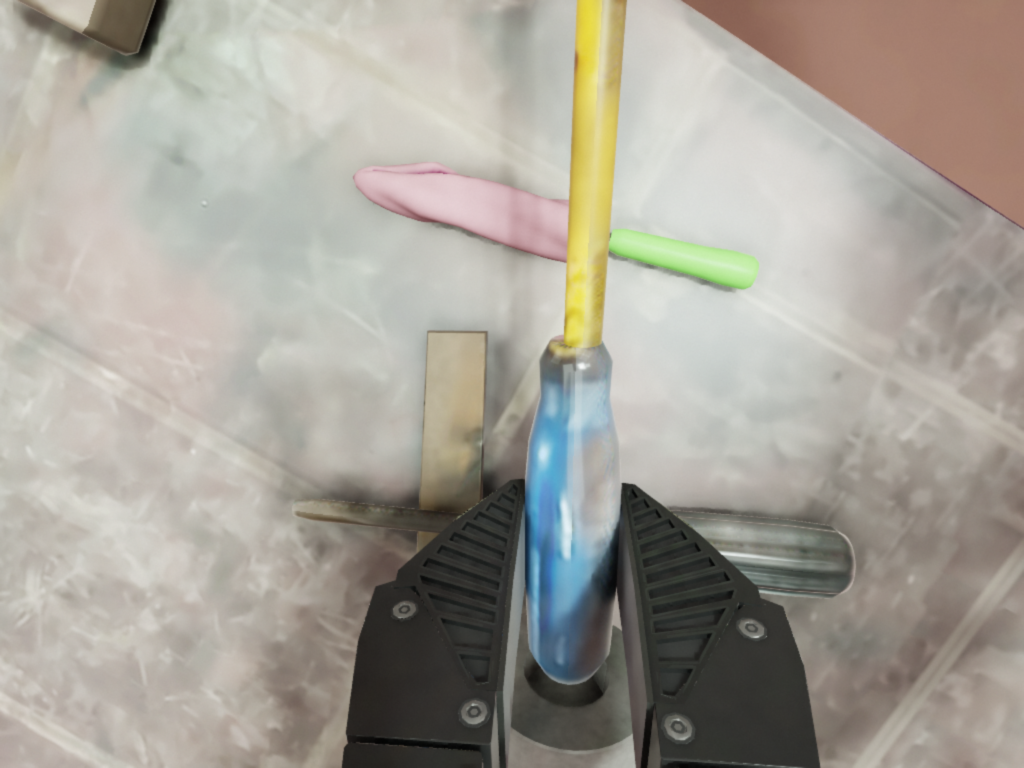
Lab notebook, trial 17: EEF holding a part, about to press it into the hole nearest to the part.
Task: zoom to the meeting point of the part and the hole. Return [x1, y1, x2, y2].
[350, 398, 720, 768]
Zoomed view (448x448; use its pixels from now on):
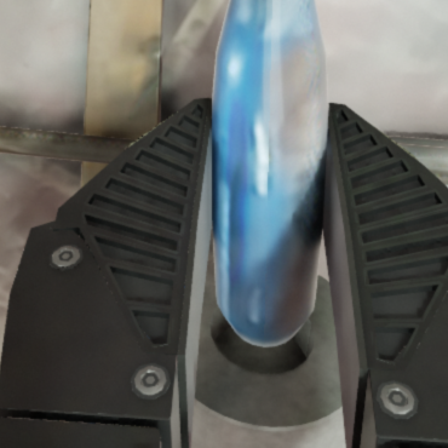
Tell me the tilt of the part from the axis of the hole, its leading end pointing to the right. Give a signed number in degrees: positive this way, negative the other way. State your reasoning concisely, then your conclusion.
Leading end at (264, 324)
50 mm back along its center line: (270, 144)
If it were straight, that would be at (286, 145)
The difference has a component of 16.2 px to the left
At about 4.77 px/mm, that's 16.2 / 4.77 = 3.4 mm
Its rear end leans asin(3.4 / 50) = 4° that way, so its leading end points to the right
Answer: 4
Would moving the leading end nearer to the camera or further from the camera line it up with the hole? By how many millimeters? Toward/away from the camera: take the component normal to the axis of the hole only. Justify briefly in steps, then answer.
Leading end at (264, 324), hole at (262, 329)
Gap along the axis ≈ 5.1 mm
Pushed straight in, it lands at (262, 340)
Its miss has a component of 10.5 px nearer to the camera
Scale that way ≈ 3.31 px/mm
Offset = 10.5 / 3.31 = 3.2 mm
Answer: 3.2 mm further
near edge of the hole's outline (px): (256, 373)
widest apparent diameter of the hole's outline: 106 px
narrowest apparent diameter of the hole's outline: 82 px
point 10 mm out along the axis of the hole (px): (266, 297)
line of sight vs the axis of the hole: 44°
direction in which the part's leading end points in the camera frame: [0.01, 0.93, 0.36]
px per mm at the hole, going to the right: 4.2
